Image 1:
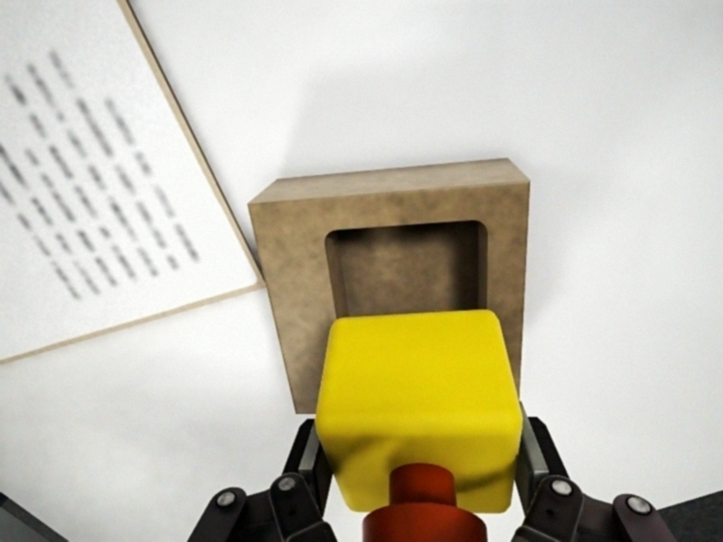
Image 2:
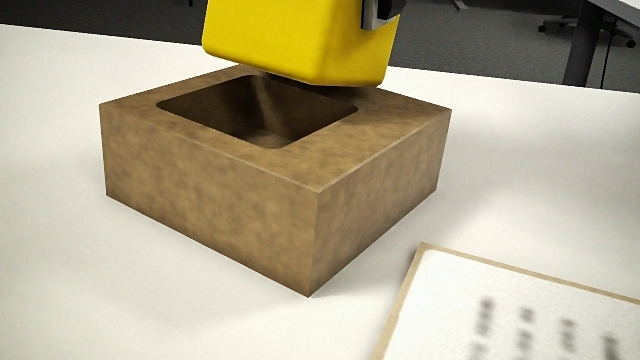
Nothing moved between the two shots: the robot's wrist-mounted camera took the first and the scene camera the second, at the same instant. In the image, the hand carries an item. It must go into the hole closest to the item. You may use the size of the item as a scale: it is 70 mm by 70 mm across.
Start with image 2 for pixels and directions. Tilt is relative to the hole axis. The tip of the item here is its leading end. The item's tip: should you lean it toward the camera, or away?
away

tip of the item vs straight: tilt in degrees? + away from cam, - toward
-11.7°

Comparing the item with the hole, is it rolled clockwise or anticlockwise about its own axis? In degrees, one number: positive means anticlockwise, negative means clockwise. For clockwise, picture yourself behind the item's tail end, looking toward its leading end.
0.9

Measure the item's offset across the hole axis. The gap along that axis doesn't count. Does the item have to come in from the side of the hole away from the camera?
Yes

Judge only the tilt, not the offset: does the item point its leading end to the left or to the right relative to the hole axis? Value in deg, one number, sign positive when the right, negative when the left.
-7.8

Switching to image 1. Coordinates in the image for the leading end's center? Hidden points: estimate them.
(416, 360)

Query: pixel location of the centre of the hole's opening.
(408, 297)

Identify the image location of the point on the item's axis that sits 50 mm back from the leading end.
(420, 465)

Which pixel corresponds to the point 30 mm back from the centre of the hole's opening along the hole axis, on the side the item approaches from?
(407, 333)

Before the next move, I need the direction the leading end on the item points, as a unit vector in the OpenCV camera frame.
[0.07, -0.63, 0.77]

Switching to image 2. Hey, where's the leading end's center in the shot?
(294, 72)

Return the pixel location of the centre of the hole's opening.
(260, 106)

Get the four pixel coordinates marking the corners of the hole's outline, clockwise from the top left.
(149, 104), (251, 73), (363, 108), (273, 151)

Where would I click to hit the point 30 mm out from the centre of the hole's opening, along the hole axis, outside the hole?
(263, 43)

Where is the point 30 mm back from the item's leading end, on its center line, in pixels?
(306, 11)

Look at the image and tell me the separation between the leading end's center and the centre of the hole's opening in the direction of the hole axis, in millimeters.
10 mm

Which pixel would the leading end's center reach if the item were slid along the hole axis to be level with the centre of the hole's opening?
(292, 91)

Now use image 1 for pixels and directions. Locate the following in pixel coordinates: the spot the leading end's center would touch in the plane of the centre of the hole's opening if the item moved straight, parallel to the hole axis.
(416, 348)
